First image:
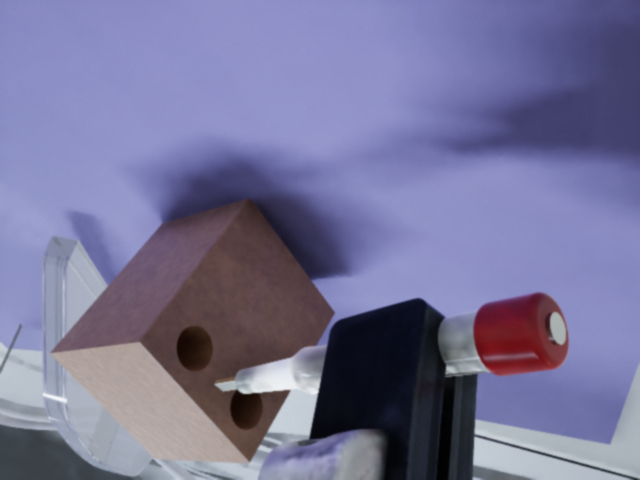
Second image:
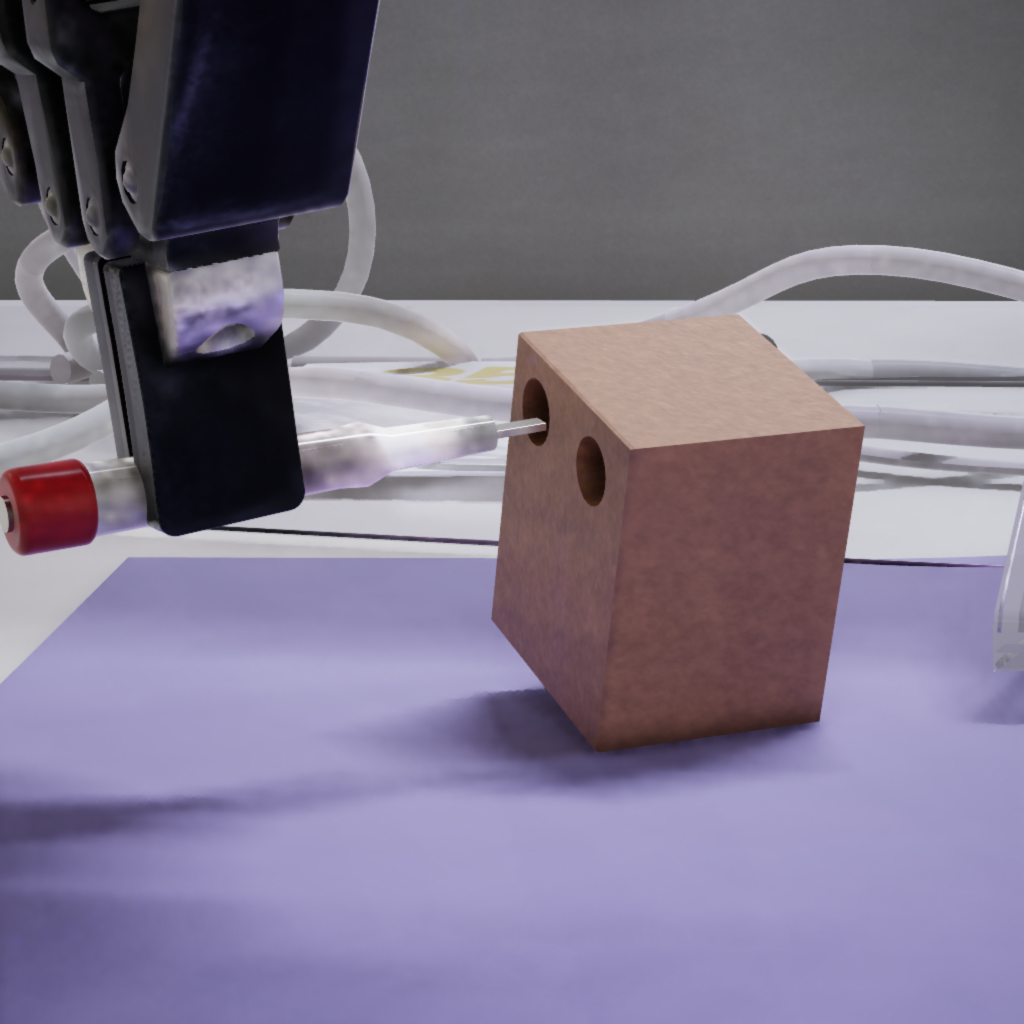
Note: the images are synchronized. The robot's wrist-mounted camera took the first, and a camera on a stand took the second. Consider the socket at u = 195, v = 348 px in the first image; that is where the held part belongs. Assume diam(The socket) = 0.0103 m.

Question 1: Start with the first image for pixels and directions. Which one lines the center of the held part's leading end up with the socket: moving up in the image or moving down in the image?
Up
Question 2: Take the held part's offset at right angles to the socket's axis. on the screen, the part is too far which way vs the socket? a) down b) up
a
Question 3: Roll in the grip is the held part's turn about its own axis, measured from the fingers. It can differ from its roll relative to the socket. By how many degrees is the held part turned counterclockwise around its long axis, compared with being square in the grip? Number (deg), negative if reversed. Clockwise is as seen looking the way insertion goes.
-8
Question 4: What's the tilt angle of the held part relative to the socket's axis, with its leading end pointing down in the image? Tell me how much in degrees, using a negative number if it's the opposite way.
4
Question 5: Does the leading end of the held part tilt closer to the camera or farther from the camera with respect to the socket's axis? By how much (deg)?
1 deg farther
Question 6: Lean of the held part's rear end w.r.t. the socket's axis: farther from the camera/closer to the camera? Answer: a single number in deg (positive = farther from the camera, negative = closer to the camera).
-1
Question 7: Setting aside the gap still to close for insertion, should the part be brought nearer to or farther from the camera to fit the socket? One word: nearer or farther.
nearer
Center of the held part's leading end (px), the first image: (219, 385)
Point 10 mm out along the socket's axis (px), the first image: (224, 345)
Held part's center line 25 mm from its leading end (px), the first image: (298, 372)
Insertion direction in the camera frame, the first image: [-0.74, 0.16, 0.65]
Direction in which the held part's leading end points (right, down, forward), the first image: [-0.72, 0.23, 0.65]
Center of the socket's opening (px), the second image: (590, 471)
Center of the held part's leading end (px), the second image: (542, 424)
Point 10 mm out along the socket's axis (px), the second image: (527, 477)
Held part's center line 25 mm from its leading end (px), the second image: (385, 450)
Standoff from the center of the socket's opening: 5 mm
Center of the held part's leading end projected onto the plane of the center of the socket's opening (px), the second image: (572, 421)
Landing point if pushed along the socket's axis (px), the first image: (205, 386)
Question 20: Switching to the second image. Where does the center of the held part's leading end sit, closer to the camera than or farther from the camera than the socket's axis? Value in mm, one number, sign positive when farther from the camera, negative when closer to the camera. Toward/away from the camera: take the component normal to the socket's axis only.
5
